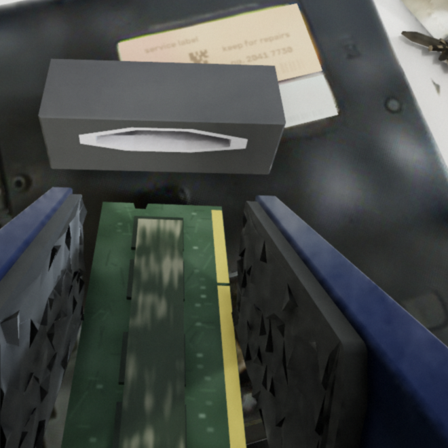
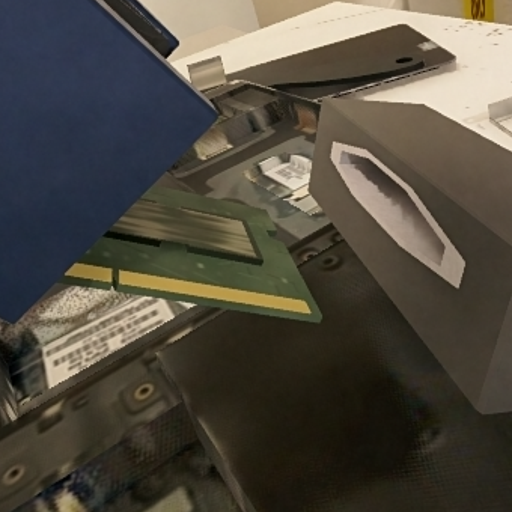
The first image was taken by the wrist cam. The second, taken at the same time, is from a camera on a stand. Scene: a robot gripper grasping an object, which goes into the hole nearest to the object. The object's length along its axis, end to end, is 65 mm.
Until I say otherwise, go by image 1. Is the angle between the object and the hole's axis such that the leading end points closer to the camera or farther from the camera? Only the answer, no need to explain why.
Farther

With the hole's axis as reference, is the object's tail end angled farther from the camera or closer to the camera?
Closer

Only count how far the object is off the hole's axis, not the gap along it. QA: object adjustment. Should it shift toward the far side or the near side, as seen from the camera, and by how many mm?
Near side, 9.6 mm

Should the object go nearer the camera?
Yes

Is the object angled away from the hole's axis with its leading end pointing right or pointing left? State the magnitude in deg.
1 degree right
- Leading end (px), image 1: (162, 205)
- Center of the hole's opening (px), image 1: (163, 140)
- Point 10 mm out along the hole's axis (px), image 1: (163, 171)
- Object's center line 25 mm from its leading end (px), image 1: (159, 286)
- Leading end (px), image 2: (288, 257)
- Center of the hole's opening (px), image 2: (382, 195)
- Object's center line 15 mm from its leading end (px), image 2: (185, 237)
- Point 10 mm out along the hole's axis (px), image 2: (316, 195)
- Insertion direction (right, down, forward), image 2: [0.96, 0.02, 0.29]
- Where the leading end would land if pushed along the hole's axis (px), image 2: (370, 255)
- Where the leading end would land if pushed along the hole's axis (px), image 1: (162, 165)
